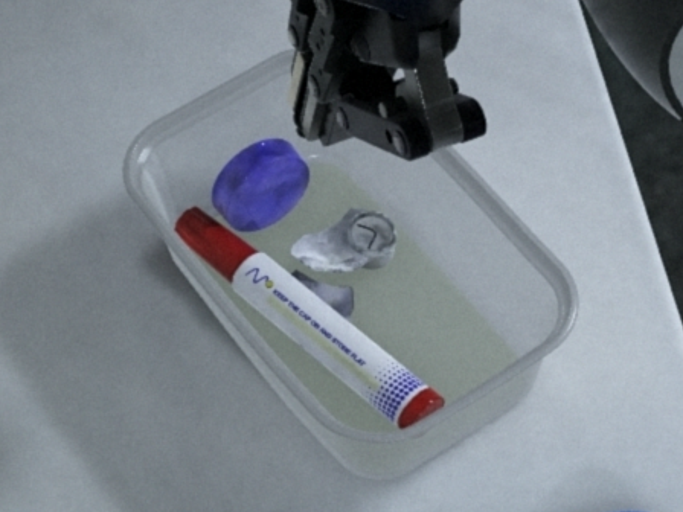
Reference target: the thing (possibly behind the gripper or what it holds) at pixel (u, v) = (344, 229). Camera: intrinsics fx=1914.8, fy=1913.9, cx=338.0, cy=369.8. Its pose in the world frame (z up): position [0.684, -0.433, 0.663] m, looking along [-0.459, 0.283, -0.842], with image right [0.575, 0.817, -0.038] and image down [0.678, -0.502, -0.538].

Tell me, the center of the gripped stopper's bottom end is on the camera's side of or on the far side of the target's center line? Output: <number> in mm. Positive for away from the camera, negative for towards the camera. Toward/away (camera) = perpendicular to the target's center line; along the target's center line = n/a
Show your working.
Bottom at (304, 132), target at (344, 229)
Gap along the axis ≈ 60.8 mm
Pushed straight in, it lands at (313, 237)
Its miss has a component of 5.6 px towards the camera
Scale that way ≈ 2.17 px/mm
Offset = 5.6 / 2.17 = 2.6 mm
Answer: -2.6
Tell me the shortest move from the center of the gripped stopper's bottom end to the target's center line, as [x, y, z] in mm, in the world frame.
[3.9, 11.2, 0.0]
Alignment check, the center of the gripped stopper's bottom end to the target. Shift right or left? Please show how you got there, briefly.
Bottom at (304, 132), target at (344, 229)
Gap along the axis ≈ 60.8 mm
Pushed straight in, it lands at (313, 237)
Its miss has a component of 31.4 px left
Scale that way ≈ 2.7 px/mm
Offset = 31.4 / 2.7 = 11.6 mm
Answer: right
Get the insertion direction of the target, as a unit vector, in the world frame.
[0.00, 0.00, -1.00]
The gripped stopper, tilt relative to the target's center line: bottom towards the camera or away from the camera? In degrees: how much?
Hard to tell from this view: probably between 1° away and 35° away. I'd look again from closer, or from another side.
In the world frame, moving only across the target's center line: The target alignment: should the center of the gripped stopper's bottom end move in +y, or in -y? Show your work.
Move right ≈ 11.6 mm, along [0.53, 0.85, 0.00]
Move away from the camera ≈ 2.6 mm, along [-0.85, 0.53, 0.00]
y: 11.6 × 0.85 + 2.6 × 0.53 = 11.2 mm
Answer: +y
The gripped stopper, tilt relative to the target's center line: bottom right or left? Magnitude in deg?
Hard to tell from this view: somewhere between 17° left and 18° right. I'd look again from closer, or from another side.
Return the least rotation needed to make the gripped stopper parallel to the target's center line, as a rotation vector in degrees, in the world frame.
[6, -13, 0]
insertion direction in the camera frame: [0.04, 0.54, 0.84]
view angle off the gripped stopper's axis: 33°
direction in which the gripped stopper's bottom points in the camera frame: [-0.18, 0.42, 0.89]
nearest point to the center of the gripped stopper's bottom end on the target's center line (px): (337, 123)
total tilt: 15°
